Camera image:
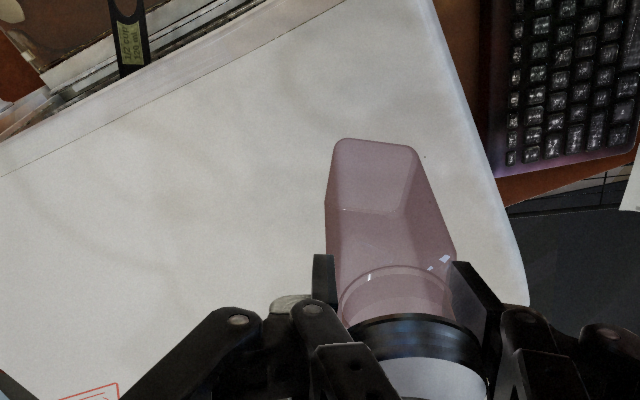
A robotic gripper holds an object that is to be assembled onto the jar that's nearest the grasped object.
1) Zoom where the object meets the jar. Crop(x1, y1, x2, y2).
crop(270, 170, 500, 400)
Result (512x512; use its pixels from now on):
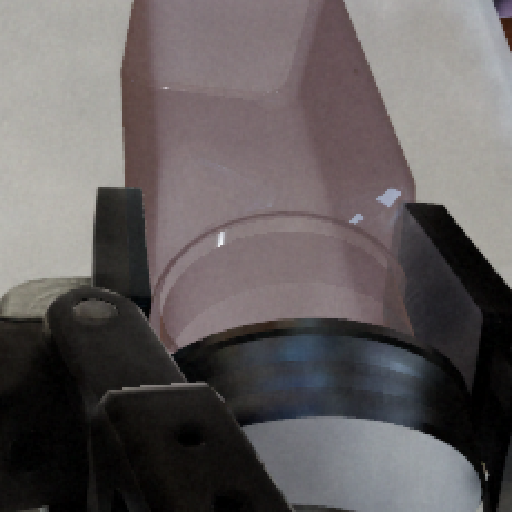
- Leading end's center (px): (296,415)
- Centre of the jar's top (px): (292,377)
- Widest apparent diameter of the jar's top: 257 px
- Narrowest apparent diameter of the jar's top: 177 px
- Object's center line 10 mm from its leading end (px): (304,489)
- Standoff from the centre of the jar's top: 13.2 mm
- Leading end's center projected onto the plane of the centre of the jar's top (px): (285,340)
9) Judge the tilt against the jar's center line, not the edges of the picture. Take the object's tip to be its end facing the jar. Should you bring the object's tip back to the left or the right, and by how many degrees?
The left, 1.9°
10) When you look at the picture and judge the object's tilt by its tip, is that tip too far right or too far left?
The tip is too far right.
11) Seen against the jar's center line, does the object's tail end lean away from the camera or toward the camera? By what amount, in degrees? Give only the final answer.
Away, 9.5 degrees
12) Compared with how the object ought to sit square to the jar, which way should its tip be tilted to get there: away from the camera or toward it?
Away from the camera
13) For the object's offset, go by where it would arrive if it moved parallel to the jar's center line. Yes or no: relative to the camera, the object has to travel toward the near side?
No
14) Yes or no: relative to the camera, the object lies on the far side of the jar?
No
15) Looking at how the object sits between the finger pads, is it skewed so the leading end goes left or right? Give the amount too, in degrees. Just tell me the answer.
Right, 1.4 degrees
